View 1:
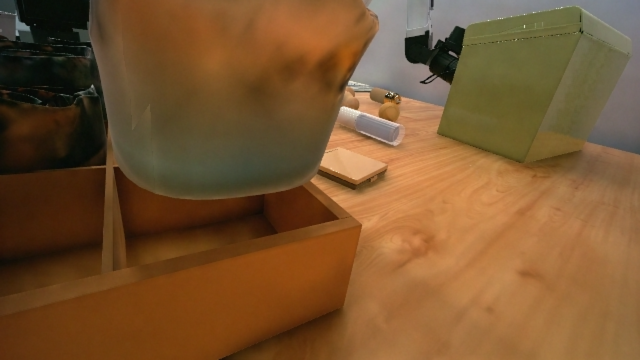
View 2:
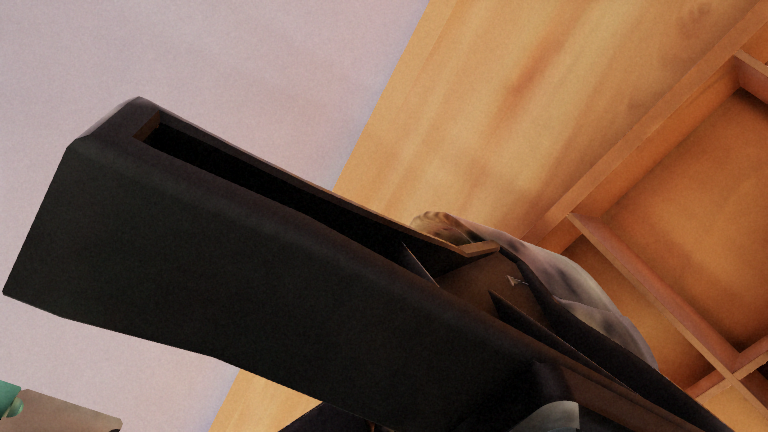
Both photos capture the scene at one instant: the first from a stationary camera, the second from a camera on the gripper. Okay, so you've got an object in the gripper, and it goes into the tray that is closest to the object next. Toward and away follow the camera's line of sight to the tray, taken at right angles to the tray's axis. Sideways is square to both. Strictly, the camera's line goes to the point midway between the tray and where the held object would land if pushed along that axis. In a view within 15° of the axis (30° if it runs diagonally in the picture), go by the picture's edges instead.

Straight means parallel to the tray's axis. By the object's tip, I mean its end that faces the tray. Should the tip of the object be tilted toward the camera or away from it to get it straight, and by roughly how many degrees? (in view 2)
Away from the camera, 4.4°
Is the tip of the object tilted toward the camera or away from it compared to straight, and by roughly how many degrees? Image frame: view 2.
Toward the camera, 4.4°
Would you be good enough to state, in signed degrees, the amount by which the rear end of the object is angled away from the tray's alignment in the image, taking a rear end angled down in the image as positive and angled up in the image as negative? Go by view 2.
-16.0°
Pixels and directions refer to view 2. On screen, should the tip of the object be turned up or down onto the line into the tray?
up
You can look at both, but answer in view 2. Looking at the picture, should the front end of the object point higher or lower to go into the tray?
higher
